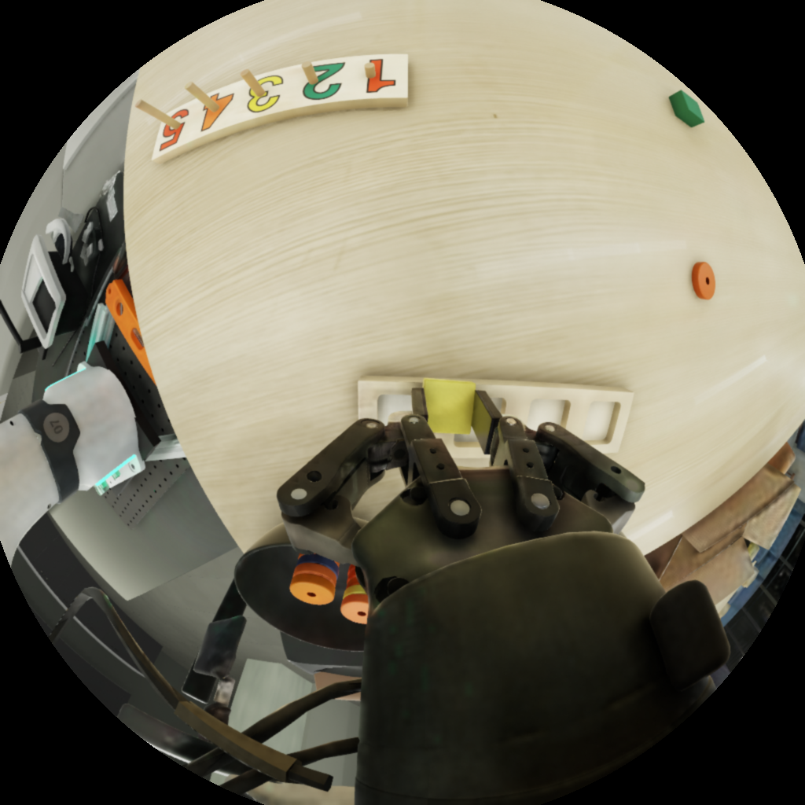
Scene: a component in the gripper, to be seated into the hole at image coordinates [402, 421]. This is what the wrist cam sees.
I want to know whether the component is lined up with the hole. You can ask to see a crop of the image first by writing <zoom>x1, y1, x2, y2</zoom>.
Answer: <zoom>350, 250, 590, 490</zoom>
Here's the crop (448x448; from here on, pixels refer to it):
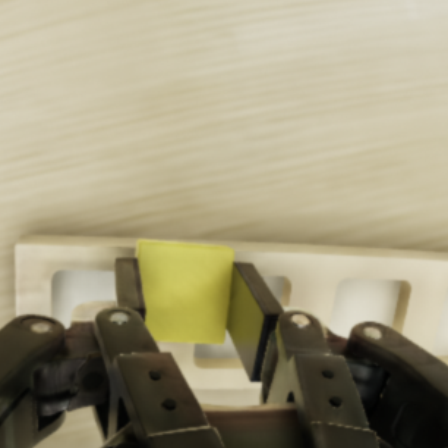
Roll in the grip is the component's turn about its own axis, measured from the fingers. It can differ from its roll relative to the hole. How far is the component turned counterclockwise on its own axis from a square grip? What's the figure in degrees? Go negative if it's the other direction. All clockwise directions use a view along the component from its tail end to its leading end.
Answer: -2
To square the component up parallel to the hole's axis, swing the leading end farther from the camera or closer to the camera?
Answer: closer
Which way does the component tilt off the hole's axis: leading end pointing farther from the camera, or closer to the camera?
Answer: farther
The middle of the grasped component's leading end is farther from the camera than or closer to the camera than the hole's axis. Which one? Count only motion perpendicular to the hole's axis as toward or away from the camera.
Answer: closer
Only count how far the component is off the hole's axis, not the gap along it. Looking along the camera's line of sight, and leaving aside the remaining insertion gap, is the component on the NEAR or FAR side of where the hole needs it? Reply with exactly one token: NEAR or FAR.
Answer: NEAR
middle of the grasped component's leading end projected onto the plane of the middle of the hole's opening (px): (175, 281)
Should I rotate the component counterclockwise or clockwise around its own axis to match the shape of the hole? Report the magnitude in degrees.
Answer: 2° counterclockwise
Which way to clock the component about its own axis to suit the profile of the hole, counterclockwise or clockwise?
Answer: counterclockwise
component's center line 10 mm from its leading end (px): (183, 294)
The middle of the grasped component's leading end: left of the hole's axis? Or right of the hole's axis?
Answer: right
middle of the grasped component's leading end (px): (178, 288)
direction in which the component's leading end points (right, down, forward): [-0.02, -0.17, 0.98]
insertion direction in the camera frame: [0.00, -0.32, 0.95]
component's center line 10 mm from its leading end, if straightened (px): (182, 299)
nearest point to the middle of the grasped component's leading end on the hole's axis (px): (98, 328)
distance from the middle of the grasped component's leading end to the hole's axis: 29.7 mm
